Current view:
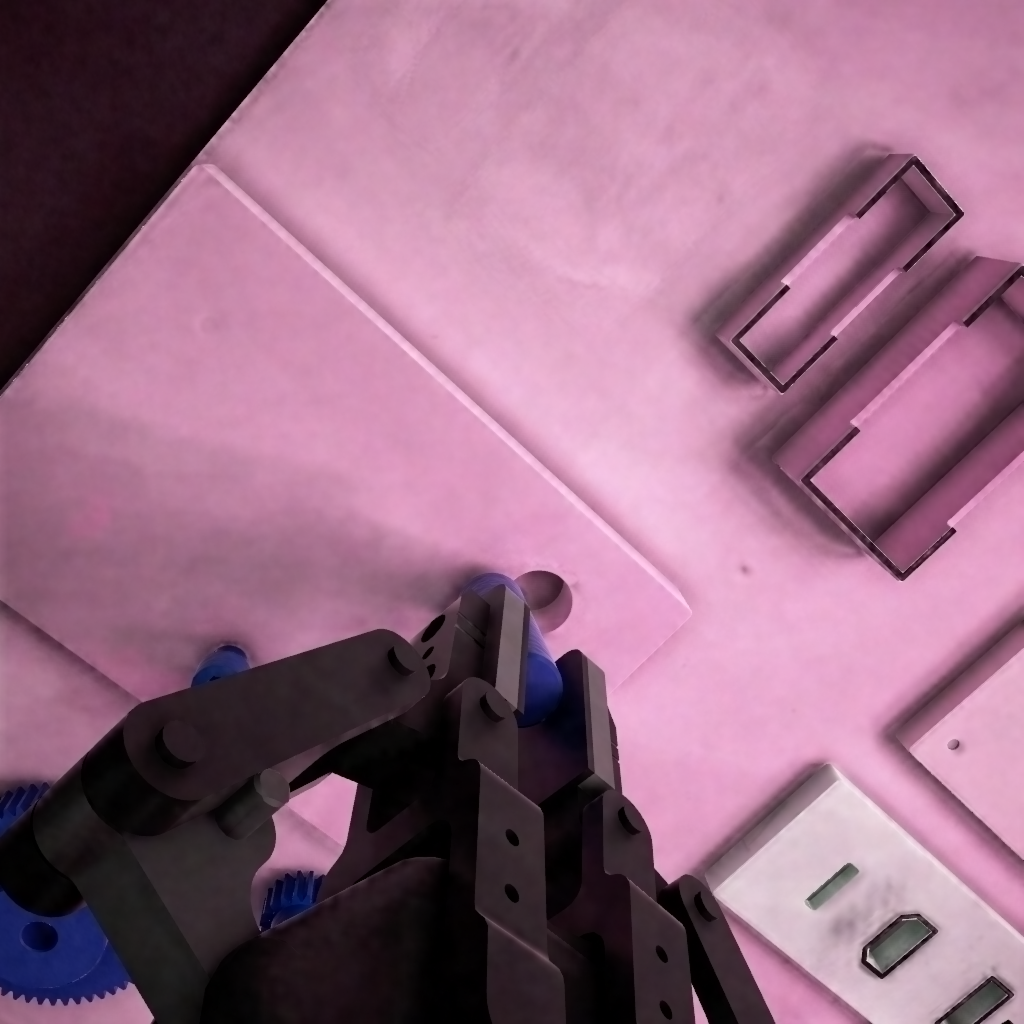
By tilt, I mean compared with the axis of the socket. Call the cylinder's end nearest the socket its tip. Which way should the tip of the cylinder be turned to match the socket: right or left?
Right
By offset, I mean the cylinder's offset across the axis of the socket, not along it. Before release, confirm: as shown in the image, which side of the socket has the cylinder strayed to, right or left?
Left
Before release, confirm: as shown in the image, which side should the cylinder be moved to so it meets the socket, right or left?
Right
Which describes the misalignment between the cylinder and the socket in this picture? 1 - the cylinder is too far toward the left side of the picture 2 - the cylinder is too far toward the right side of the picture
1
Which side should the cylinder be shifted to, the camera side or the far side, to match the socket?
The far side, 4.3 mm.
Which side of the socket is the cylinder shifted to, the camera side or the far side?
The camera side, 4.3 mm.
